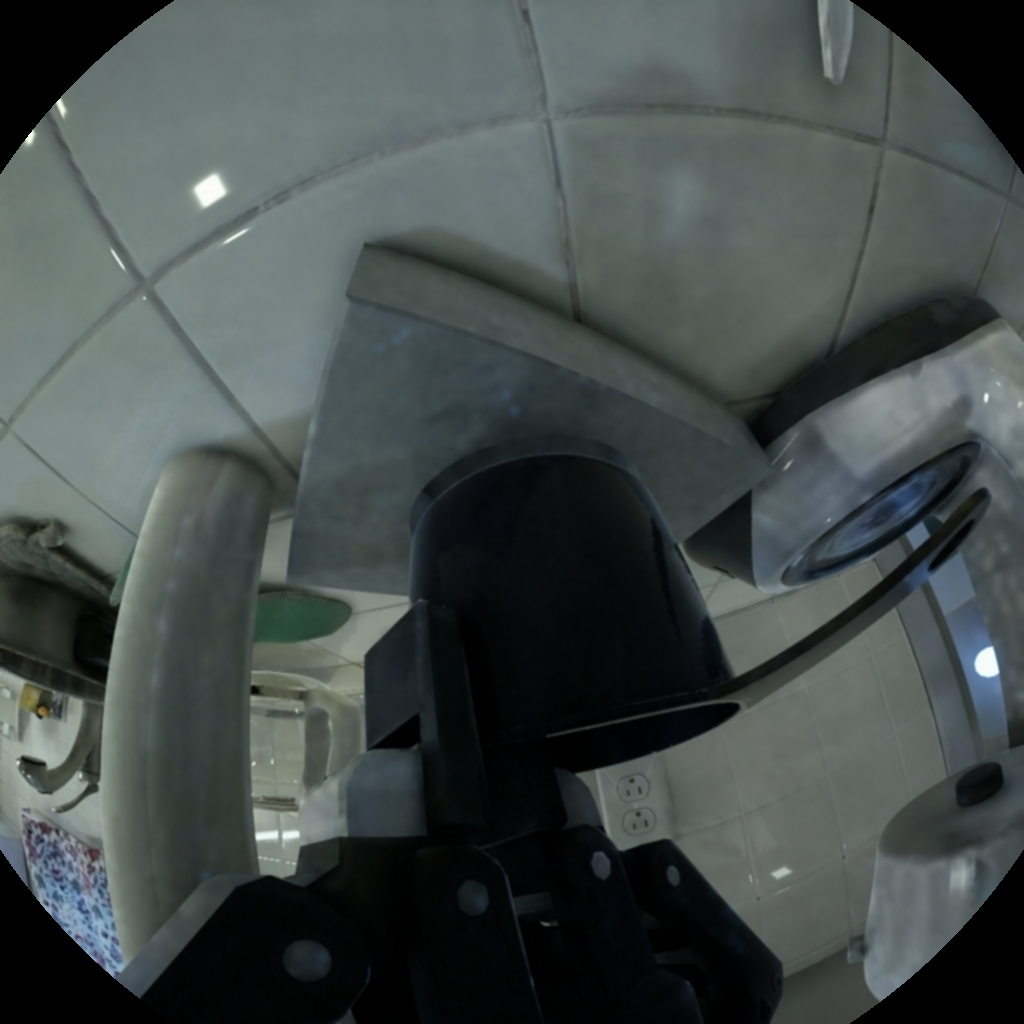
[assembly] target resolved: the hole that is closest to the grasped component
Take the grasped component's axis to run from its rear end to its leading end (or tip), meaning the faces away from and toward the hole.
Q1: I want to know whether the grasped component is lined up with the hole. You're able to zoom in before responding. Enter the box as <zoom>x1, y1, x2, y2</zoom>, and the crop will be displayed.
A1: <zoom>250, 240, 820, 810</zoom>
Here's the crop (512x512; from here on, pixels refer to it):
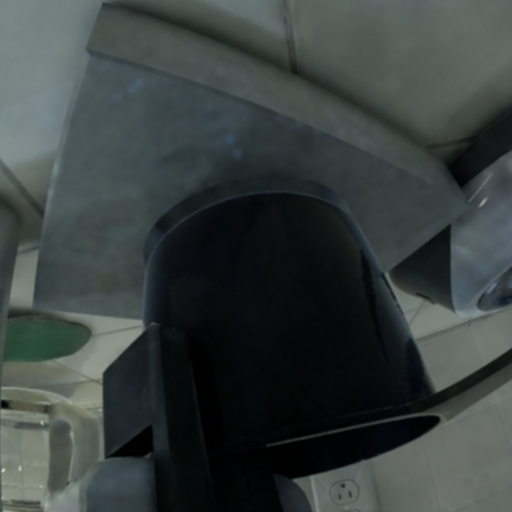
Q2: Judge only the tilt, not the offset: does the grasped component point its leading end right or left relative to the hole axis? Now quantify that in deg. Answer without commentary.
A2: 1 degree right
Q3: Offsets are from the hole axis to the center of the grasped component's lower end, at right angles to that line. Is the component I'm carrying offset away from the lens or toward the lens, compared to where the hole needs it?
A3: It's offset toward the lens.
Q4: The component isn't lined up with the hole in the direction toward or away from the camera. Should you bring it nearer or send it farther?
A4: Farther
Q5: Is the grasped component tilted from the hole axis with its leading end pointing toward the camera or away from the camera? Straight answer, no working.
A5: away
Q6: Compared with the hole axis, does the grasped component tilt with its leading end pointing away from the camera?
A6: yes
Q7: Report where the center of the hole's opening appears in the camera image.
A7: (250, 251)
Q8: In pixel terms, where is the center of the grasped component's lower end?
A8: (257, 270)
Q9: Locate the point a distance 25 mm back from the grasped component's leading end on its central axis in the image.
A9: (271, 340)
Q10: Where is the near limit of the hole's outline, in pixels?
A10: (234, 179)
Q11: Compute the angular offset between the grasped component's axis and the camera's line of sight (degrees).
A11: 53
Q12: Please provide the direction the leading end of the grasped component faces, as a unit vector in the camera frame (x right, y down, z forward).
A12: [-0.13, -0.74, 0.66]
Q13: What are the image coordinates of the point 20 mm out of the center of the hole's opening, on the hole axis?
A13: (260, 299)
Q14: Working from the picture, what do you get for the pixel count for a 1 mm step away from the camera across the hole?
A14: 1.4
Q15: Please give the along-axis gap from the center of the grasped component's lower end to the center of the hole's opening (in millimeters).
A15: 15.8
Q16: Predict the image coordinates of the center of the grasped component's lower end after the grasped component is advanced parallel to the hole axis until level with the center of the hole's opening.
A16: (248, 231)
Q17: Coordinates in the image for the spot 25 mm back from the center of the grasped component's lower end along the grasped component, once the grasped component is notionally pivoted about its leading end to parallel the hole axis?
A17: (273, 344)
